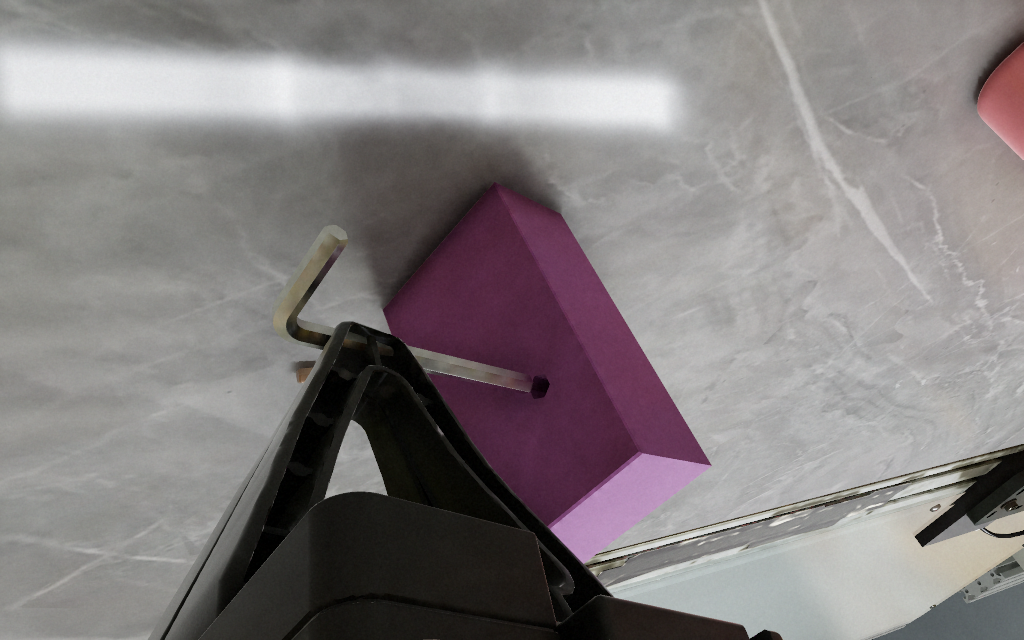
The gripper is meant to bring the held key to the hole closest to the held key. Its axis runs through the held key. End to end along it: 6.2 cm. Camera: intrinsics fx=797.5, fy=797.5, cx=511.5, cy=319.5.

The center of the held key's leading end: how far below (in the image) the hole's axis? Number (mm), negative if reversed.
0.2
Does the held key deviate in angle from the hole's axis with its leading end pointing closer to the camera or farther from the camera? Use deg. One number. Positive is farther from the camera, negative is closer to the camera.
-5
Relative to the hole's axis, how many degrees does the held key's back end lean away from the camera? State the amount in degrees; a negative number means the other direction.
5
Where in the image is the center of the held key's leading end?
[527, 384]
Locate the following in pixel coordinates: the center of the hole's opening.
[539, 386]
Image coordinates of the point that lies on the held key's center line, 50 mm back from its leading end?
[327, 336]
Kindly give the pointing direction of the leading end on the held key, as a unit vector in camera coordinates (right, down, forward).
[0.74, 0.23, 0.63]
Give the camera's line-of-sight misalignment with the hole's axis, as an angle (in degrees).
43°
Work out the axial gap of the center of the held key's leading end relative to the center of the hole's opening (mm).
3.5 mm
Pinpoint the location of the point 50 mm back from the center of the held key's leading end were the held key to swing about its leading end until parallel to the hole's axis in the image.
[339, 339]
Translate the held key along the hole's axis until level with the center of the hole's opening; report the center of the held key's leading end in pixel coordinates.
[538, 387]
